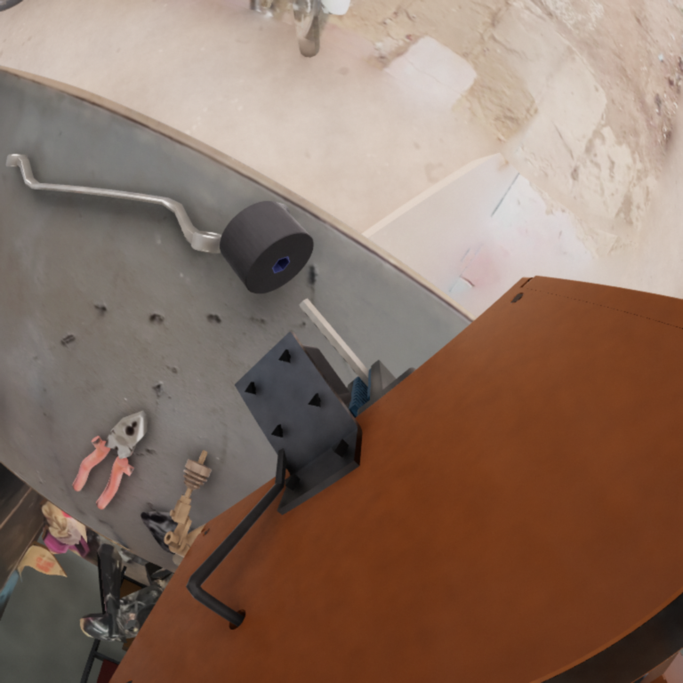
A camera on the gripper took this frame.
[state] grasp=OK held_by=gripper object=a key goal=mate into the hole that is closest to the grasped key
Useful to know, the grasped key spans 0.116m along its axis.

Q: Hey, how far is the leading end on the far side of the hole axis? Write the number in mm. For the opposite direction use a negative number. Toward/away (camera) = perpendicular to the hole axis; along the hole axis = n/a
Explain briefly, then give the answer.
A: Leading end at [303, 302], hole at [281, 264]
Gap along the axis ≈ 26.5 mm
Pushed straight in, it lands at [277, 271]
Its miss has a component of 2.7 px further from the camera
Scale that way ≈ 0.79 px/mm
Offset = 2.7 / 0.79 = 3.4 mm
Answer: 3.4

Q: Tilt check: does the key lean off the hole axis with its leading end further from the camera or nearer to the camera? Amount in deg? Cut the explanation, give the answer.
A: 9° nearer

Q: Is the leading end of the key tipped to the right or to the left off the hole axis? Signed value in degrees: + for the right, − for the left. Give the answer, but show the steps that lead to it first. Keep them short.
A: Leading end at [303, 302]
50 mm back along its center line: [359, 368]
If it were straight, that would be at [358, 368]
The difference has a component of 0.9 px to the right
At about 1.8 px/mm, that's 0.9 / 1.8 = 0.5 mm
Its back end leans asin(0.5 / 50) = 1° that way, so its leading end points to the left
Answer: -1
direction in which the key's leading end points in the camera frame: [-0.65, -0.76, 0.06]
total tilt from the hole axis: 9°
